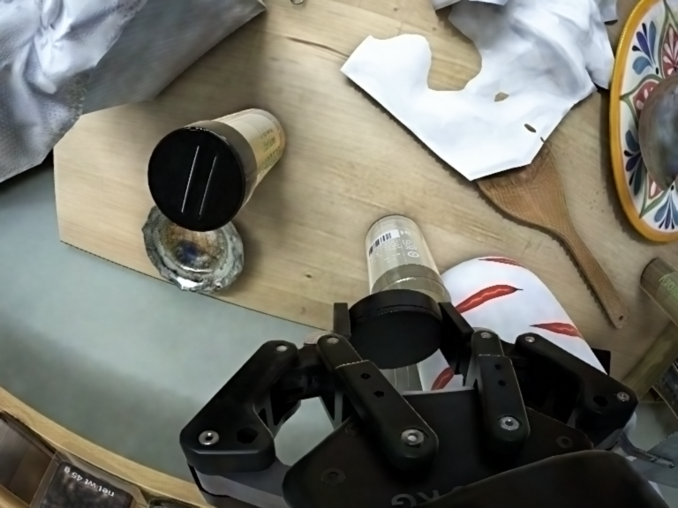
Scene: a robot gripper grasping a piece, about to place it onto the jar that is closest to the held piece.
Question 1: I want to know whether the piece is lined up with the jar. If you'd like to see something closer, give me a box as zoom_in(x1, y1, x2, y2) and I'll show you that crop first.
zoom_in(260, 200, 490, 430)
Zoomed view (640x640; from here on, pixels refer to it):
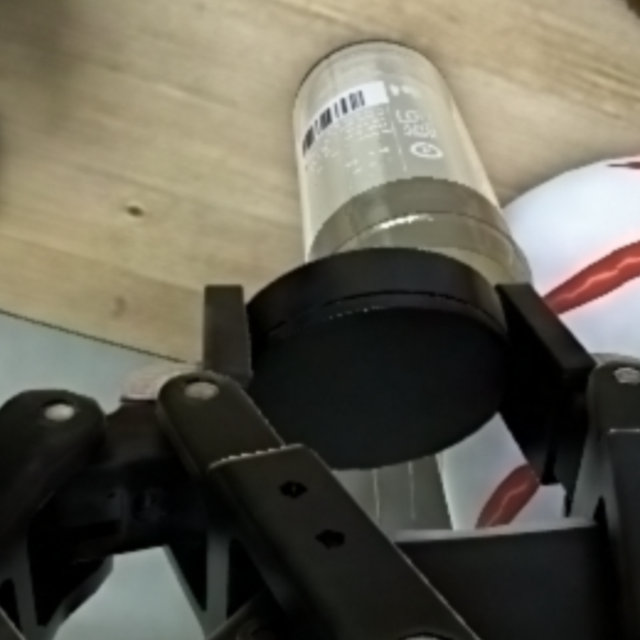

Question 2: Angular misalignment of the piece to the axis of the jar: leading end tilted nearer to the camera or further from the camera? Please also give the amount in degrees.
10° nearer

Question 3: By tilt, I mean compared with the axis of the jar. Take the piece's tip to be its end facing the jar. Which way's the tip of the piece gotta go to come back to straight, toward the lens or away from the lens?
Away

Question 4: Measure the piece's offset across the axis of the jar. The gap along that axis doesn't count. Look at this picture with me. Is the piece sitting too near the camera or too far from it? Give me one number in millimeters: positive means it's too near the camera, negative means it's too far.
+11.3 mm

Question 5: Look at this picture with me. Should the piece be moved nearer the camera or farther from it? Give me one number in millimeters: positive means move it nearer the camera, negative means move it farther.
-11.3 mm

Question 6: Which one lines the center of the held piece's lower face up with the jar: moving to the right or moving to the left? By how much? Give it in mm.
11.5 mm right

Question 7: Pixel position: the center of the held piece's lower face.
(367, 342)

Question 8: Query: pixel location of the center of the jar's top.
(426, 331)

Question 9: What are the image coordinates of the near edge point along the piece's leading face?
(345, 250)

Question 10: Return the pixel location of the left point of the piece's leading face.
(232, 367)

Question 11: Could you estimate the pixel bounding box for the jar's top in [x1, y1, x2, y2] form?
[312, 238, 535, 411]

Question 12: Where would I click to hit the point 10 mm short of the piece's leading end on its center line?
(374, 386)

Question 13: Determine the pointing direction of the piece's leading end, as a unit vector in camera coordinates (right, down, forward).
[-0.02, -0.63, 0.77]

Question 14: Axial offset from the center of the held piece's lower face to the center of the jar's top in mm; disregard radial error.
12.0 mm

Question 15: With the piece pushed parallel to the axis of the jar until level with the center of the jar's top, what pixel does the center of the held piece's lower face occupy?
(360, 301)
